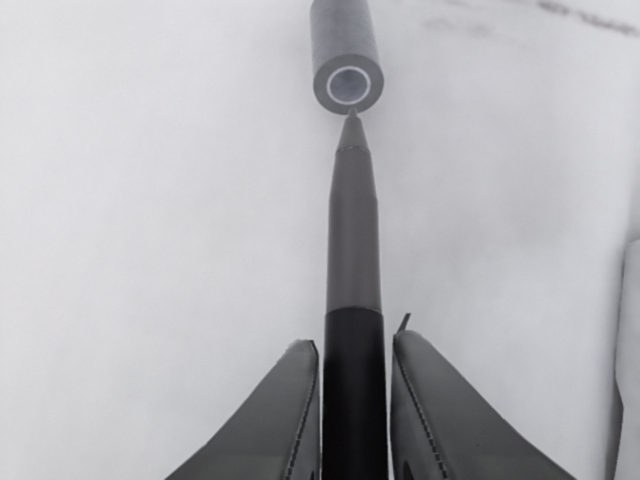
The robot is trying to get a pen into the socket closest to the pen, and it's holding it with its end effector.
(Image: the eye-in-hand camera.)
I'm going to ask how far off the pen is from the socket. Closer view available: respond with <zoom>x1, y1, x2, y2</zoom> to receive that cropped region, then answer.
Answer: <zoom>230, 10, 480, 260</zoom>
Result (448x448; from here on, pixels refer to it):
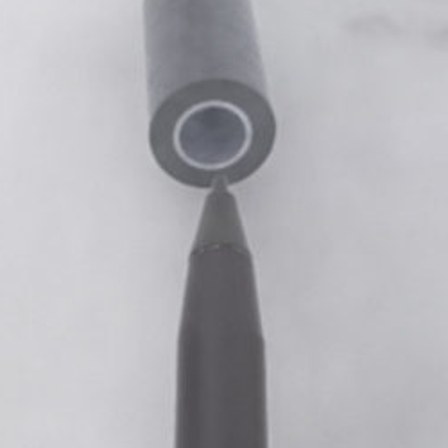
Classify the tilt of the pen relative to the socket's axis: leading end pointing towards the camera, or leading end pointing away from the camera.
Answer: towards
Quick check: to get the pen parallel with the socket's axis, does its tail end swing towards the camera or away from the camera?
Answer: towards
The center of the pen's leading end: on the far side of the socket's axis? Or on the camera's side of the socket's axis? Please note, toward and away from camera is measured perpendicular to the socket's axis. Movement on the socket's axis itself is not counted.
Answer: camera's side
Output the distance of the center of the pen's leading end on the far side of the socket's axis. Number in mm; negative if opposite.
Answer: -2.8
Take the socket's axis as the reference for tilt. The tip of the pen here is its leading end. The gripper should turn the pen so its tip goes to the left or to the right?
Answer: So the tip goes to the left.
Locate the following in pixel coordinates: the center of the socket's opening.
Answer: [212, 136]
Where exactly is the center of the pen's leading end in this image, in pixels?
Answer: [219, 175]
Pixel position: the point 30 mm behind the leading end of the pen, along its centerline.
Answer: [221, 419]
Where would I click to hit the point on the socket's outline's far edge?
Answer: [216, 164]
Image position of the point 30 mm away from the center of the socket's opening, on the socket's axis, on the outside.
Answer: [233, 306]
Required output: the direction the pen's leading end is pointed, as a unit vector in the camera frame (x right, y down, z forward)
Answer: [0.02, -0.90, 0.43]
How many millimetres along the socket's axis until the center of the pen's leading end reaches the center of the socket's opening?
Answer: 11.8 mm
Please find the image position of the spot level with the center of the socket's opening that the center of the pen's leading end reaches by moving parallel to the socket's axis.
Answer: [212, 115]
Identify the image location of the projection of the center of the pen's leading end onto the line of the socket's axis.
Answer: [220, 195]
